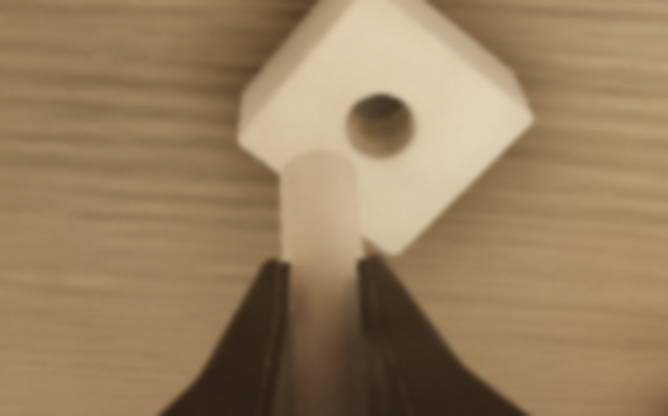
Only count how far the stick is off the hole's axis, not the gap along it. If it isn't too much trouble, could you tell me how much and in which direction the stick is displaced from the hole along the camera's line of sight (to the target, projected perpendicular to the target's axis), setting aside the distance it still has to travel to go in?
4 mm toward the camera
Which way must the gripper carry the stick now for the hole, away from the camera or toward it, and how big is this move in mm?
Away from the camera, 4 mm.
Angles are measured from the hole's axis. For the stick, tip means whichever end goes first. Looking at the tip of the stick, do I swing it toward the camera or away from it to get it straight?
Away
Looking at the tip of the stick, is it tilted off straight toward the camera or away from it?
Toward
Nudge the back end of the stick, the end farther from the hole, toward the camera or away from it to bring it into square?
Toward the camera
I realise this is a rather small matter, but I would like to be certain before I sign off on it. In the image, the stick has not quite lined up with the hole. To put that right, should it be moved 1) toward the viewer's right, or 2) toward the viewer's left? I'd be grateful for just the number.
1
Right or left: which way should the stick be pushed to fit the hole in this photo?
It should be pushed to the right.
